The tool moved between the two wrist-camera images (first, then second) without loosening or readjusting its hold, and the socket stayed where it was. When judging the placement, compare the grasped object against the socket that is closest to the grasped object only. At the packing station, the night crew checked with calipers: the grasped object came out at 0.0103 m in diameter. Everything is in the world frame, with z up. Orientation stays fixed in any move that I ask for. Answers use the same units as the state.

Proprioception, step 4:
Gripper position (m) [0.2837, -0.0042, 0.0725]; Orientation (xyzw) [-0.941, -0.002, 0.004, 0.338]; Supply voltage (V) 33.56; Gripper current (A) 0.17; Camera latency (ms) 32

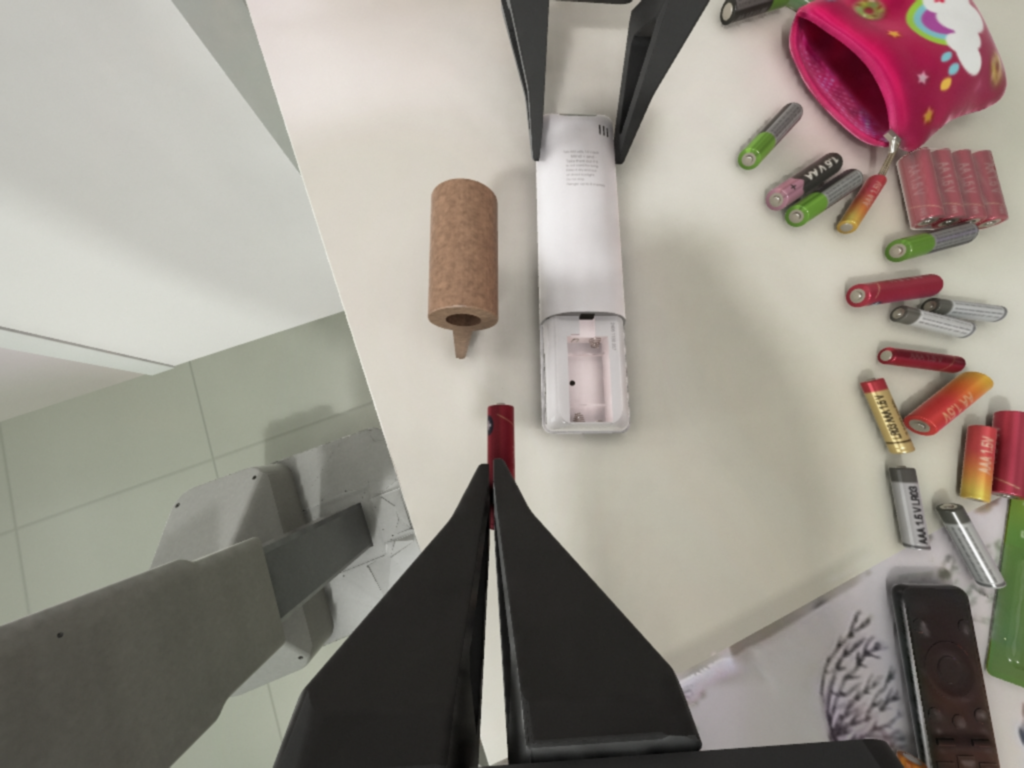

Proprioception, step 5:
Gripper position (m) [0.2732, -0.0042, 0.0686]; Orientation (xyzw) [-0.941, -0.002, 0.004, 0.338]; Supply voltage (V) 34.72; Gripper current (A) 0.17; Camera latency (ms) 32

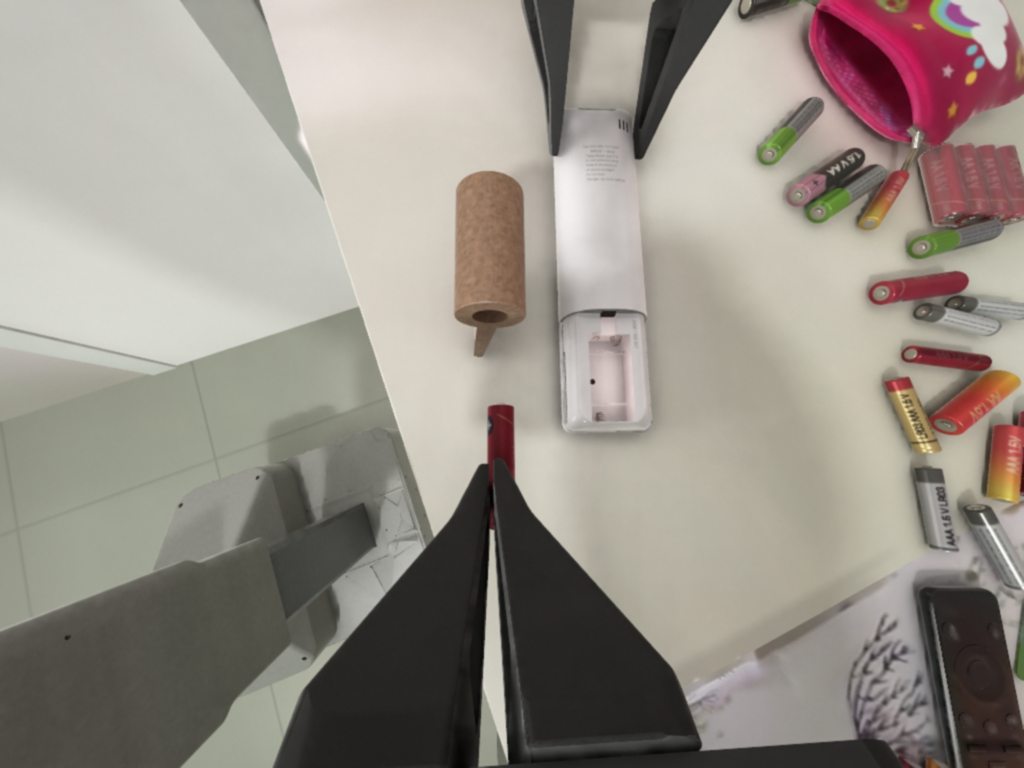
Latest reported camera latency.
32 ms
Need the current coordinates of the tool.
[0.2732, -0.0042, 0.0686]
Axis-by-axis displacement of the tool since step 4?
[-0.0105, 0.0000, -0.0039]
